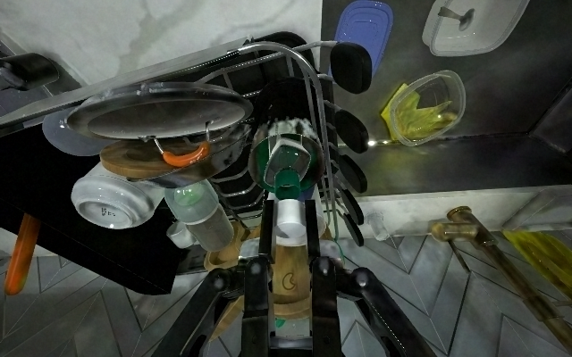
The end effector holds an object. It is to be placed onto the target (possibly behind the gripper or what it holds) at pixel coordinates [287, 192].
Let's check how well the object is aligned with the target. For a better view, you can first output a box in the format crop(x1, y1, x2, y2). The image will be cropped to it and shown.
crop(240, 160, 340, 260)
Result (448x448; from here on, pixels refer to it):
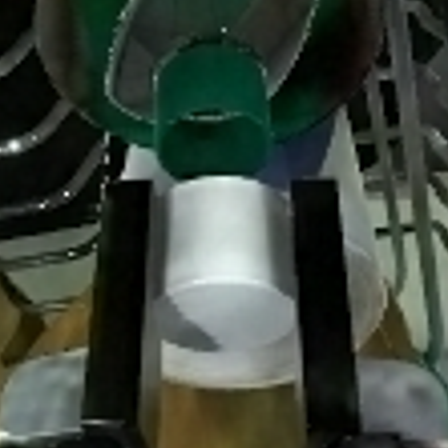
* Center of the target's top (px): (214, 148)
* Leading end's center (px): (219, 218)
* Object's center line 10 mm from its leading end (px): (221, 272)
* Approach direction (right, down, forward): [-0.03, -0.66, 0.75]
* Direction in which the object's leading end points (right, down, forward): [-0.01, -0.74, 0.67]
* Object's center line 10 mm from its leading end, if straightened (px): (222, 268)
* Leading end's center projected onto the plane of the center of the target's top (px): (216, 159)
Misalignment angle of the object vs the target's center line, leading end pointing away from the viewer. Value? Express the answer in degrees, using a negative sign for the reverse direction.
-6
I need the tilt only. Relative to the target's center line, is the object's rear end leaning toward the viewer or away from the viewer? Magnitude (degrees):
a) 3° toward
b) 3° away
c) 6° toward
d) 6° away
d
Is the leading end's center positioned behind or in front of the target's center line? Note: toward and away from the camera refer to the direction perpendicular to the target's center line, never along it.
Behind
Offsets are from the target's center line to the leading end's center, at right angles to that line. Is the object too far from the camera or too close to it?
Too far from the camera, by 3 mm.
